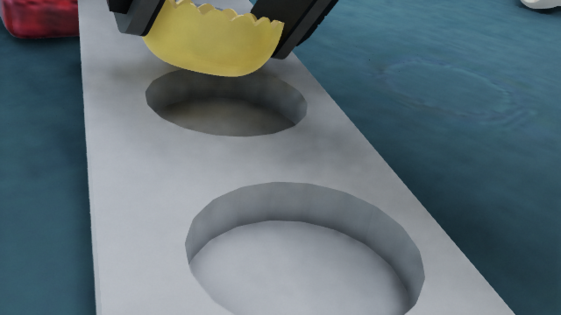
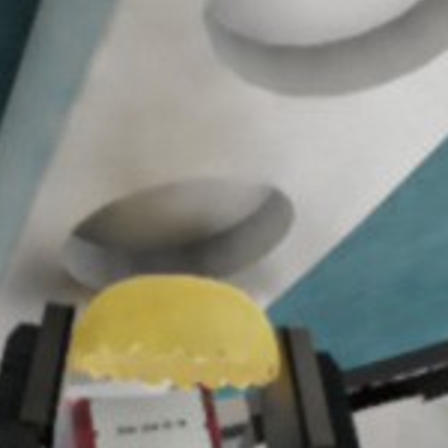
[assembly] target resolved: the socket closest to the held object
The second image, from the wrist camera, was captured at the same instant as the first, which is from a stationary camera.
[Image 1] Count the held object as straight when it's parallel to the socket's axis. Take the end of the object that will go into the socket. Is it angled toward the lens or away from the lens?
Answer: Toward the lens
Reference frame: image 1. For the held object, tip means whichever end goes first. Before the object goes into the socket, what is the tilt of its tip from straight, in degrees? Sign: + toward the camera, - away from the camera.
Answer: +15°
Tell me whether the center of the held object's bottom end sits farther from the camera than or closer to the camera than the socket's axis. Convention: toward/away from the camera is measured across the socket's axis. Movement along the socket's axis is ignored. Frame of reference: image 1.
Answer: Farther
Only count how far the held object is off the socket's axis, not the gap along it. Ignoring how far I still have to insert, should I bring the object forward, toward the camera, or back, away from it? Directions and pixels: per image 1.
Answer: I should bring it forward.
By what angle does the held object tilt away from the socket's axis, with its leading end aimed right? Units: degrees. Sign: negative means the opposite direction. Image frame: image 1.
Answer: -7
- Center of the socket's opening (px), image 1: (227, 97)
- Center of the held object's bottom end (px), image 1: (201, 67)
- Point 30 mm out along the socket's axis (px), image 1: (235, 2)
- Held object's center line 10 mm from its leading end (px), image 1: (206, 37)
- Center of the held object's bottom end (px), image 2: (178, 289)
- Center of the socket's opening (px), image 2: (179, 243)
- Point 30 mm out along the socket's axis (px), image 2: (208, 377)
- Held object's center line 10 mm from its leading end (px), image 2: (175, 331)
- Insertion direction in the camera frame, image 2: [-0.13, -0.78, 0.61]
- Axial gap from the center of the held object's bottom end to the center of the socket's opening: 4 mm
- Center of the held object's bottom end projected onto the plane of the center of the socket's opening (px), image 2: (176, 275)
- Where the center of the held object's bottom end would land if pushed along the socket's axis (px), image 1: (200, 77)
